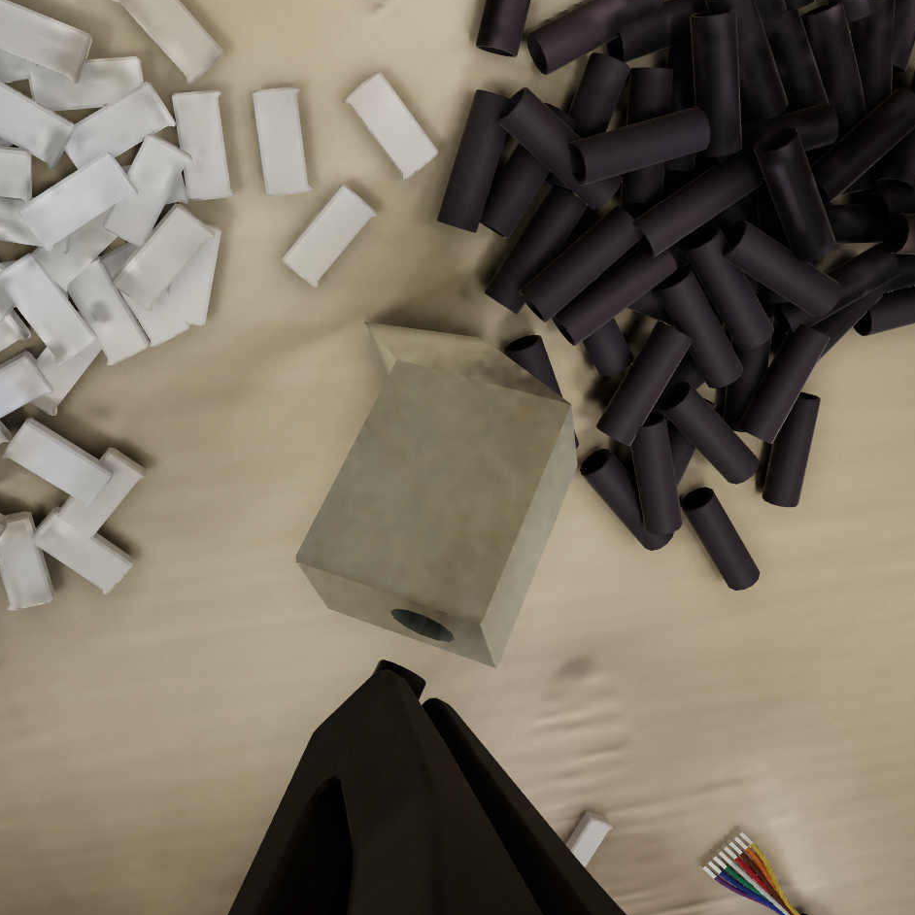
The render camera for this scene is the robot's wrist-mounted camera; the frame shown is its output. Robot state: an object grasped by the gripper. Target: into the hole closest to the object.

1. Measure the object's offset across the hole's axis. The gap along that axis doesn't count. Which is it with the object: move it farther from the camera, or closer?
Move it closer to the camera, 5 mm.
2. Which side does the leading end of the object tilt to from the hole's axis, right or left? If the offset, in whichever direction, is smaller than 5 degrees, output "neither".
neither
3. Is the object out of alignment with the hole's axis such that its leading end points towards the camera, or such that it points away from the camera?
Towards
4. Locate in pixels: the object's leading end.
(403, 671)
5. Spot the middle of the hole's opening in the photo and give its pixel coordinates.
(422, 625)
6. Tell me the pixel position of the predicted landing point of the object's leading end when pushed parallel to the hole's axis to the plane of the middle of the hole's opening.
(419, 634)
